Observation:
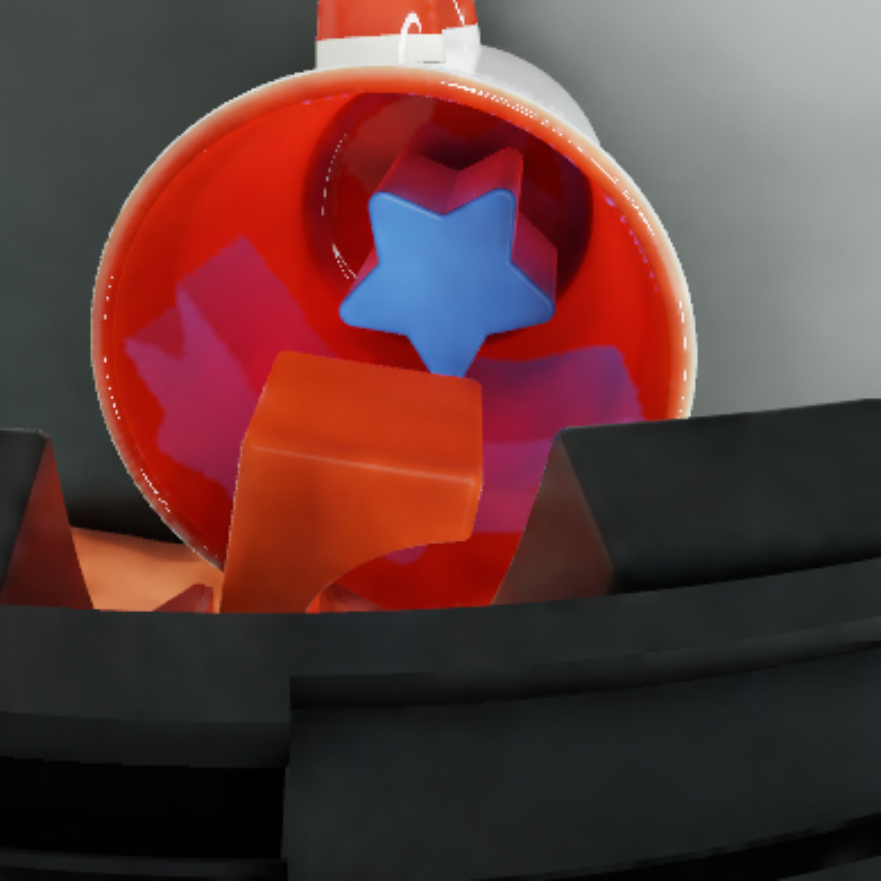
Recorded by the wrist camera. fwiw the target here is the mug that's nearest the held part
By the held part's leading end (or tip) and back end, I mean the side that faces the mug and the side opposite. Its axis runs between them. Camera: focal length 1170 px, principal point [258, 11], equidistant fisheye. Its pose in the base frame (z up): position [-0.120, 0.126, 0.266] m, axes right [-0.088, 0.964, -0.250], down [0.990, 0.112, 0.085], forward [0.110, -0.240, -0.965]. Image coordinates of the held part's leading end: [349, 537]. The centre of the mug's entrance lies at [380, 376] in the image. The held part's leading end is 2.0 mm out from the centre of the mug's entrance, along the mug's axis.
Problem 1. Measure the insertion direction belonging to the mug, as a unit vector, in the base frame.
[0.00, 0.00, -1.00]

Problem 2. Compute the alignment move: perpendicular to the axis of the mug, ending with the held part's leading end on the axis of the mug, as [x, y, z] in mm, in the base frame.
[-26.8, 1.1, 0.0]

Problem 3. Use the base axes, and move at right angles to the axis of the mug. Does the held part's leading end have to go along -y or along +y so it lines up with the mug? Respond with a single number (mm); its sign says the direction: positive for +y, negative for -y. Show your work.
Move right ≈ -4.3 mm, along [0.20, 0.98, 0.00]
Move to the far side ≈ -26.5 mm, along [0.98, -0.20, 0.00]
y: -4.3 × 0.98 + -26.5 × -0.2 = 1.1 mm
=> 1.1

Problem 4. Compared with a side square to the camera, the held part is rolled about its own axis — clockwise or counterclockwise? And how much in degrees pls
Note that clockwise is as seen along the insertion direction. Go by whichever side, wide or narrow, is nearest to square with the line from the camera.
0°

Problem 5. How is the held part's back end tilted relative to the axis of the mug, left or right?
right

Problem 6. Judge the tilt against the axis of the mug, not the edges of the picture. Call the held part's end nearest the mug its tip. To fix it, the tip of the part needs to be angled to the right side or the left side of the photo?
It needs to be angled to the right side.

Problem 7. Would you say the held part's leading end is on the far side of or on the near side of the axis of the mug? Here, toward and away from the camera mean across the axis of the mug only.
far side

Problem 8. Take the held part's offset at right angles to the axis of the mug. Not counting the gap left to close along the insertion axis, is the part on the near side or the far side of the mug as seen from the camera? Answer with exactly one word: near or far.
far

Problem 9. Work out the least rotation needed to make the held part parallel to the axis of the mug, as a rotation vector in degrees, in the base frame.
[5, -1, 0]

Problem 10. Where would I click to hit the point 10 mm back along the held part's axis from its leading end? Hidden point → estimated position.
[342, 573]

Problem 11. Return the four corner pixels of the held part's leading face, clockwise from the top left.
[278, 345], [482, 377], [410, 698], [232, 668]

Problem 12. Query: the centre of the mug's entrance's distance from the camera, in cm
17.1 cm

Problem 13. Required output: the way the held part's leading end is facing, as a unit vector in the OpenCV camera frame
[0.17, -0.11, 0.98]

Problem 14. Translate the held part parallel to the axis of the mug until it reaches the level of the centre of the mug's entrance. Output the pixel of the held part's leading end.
[351, 531]

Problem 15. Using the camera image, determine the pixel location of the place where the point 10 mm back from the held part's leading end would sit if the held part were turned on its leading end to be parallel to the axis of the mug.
[336, 571]

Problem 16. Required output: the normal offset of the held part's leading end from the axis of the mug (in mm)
26.8 mm
